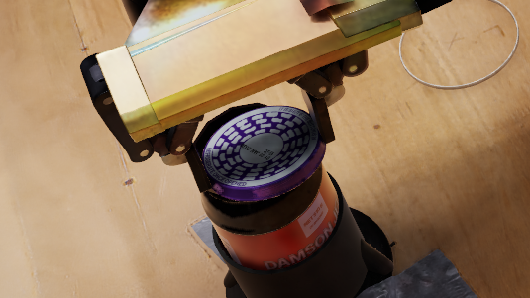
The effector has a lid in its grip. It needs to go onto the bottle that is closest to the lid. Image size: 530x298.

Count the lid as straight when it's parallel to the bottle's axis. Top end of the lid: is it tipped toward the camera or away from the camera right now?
away
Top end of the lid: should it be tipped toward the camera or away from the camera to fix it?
toward
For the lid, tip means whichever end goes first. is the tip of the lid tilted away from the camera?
no
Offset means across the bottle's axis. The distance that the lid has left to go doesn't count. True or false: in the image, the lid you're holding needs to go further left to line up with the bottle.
True
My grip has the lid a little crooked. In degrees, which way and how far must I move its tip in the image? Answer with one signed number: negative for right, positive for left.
-5°
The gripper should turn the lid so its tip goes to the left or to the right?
So the tip goes to the right.
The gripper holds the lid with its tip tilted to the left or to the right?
The tip is tilted to the left.
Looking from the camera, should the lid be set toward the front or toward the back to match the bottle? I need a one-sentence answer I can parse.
It should be set toward the back.
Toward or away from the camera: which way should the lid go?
Away from the camera
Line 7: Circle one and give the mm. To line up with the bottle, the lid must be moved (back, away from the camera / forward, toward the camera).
Back, away from the camera, 25 mm
